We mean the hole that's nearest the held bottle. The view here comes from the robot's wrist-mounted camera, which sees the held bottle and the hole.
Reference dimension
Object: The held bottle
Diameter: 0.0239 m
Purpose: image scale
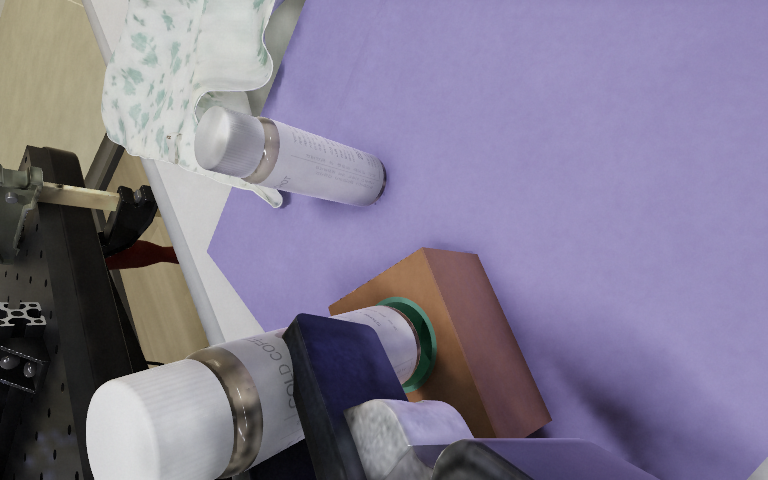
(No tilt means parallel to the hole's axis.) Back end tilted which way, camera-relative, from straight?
Toward the camera.
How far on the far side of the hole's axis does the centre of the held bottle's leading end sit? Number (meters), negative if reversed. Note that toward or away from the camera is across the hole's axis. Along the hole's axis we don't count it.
-0.0033
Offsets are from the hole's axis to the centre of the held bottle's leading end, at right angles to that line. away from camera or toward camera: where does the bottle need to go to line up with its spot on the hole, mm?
away from camera, 3.3 mm
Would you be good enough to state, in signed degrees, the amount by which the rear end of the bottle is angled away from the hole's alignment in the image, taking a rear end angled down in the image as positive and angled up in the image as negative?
+7.3°
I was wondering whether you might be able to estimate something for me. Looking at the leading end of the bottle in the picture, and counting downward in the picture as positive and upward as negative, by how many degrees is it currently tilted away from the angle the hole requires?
-7.3°
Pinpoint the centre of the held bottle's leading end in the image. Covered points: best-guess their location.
[387, 344]
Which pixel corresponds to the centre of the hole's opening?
[396, 344]
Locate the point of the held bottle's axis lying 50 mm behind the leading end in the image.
[256, 395]
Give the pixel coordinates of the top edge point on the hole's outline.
[390, 302]
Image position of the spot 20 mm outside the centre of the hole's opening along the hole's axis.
[353, 350]
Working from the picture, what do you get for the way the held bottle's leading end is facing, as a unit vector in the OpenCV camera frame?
[0.54, -0.02, 0.84]
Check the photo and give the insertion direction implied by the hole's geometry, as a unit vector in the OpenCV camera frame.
[0.63, 0.09, 0.77]
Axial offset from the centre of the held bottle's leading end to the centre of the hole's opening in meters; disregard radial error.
0.0084 m
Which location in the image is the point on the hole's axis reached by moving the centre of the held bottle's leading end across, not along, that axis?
[379, 346]
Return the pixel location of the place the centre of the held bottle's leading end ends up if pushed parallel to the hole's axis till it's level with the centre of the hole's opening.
[404, 341]
